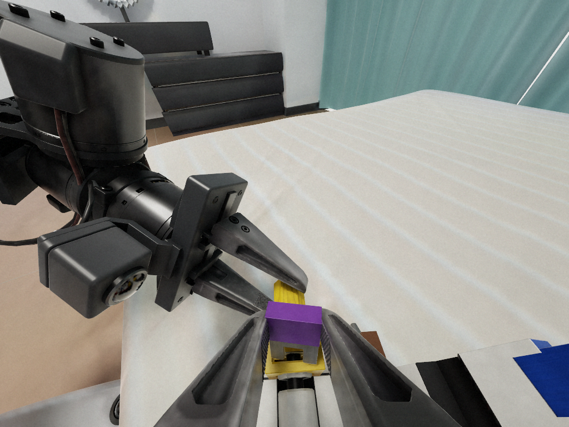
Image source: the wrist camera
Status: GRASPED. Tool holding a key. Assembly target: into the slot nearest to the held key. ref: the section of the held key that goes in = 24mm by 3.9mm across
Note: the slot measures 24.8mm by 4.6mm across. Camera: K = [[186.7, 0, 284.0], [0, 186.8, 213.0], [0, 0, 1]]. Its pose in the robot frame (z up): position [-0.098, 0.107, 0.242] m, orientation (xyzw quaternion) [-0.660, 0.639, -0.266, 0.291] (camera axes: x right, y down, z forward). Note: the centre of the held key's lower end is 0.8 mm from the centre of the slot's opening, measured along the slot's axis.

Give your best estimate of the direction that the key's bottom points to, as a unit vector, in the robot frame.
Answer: [-0.24, -0.01, -0.97]

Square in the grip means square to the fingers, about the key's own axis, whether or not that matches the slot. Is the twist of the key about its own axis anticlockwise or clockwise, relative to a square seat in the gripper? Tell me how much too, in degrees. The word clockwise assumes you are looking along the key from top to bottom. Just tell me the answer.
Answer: 8° clockwise

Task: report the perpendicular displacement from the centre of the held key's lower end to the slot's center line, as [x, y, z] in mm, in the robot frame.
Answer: [2.2, -0.2, 0.0]

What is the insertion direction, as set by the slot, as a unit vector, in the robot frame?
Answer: [0.00, 0.00, -1.00]

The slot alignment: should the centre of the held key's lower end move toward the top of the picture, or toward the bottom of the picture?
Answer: up

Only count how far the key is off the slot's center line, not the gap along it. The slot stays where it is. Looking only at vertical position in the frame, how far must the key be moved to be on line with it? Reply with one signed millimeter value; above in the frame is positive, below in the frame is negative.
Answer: +2.2 mm

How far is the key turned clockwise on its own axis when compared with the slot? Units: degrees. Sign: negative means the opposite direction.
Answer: +10

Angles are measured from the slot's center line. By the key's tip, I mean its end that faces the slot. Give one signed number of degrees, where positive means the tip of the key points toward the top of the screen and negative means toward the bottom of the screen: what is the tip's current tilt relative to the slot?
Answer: -14

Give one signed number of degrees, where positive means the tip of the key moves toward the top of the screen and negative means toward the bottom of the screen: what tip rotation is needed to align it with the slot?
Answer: 14

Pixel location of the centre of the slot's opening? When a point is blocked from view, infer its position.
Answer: (294, 354)

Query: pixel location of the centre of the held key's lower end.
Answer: (293, 359)

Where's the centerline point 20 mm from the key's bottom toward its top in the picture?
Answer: (293, 339)

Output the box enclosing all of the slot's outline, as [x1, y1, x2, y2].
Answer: [271, 346, 317, 363]

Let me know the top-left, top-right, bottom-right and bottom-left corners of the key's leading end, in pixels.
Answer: (273, 353), (314, 359), (314, 365), (272, 359)

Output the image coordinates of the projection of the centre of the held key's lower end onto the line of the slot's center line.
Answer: (294, 354)

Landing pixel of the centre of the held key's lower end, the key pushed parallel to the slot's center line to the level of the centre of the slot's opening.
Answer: (293, 359)

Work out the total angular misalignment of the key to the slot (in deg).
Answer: 14
